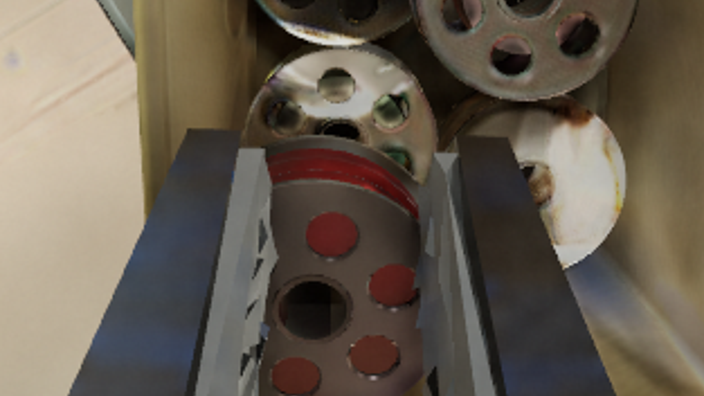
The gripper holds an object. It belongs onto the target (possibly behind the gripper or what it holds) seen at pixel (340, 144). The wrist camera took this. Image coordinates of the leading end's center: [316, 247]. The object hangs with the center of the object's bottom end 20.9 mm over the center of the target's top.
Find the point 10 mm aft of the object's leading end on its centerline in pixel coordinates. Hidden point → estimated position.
[313, 303]

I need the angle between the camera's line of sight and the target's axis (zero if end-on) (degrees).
15°

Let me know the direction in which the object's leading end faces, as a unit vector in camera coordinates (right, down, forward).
[-0.04, -0.30, 0.95]

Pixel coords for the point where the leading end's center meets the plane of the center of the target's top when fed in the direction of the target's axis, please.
[322, 185]

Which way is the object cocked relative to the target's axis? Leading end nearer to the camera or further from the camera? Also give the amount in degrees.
Nearer, 8°

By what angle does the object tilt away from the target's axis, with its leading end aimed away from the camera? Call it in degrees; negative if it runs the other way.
-8

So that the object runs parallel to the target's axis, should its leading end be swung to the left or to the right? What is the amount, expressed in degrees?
Right, 1°

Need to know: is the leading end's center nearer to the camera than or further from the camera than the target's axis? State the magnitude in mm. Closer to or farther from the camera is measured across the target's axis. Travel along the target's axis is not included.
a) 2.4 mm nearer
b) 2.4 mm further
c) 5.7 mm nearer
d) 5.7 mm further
d

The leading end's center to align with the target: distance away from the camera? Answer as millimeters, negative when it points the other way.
-5.7
